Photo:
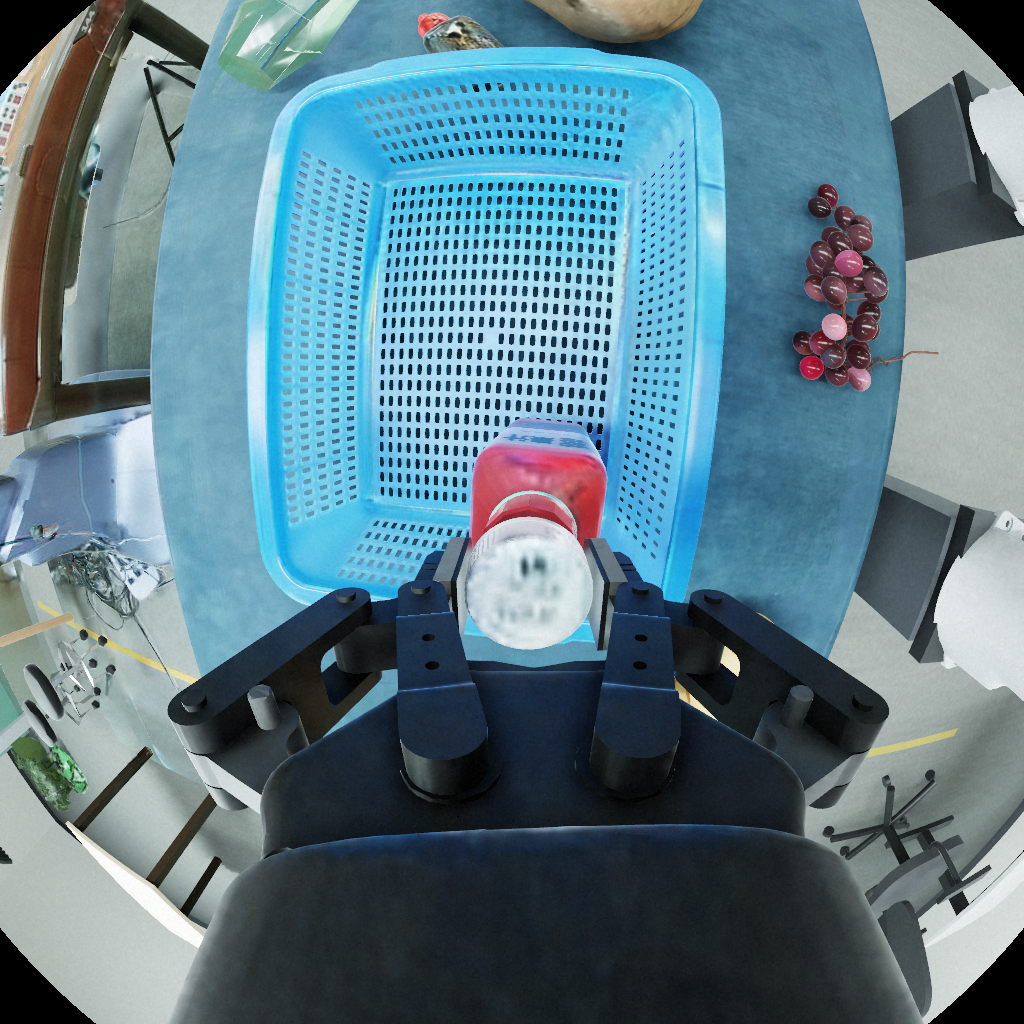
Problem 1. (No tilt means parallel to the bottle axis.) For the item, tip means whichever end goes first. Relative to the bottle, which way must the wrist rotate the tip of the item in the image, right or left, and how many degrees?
Right, 6 degrees
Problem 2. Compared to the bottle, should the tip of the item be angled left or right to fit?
Right.
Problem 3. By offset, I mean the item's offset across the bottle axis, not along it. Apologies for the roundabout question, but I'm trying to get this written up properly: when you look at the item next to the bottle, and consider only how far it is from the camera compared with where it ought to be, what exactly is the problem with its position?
It's too far from the camera
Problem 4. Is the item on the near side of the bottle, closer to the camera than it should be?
No
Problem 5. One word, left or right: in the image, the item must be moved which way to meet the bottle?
left
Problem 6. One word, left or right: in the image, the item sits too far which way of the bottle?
right
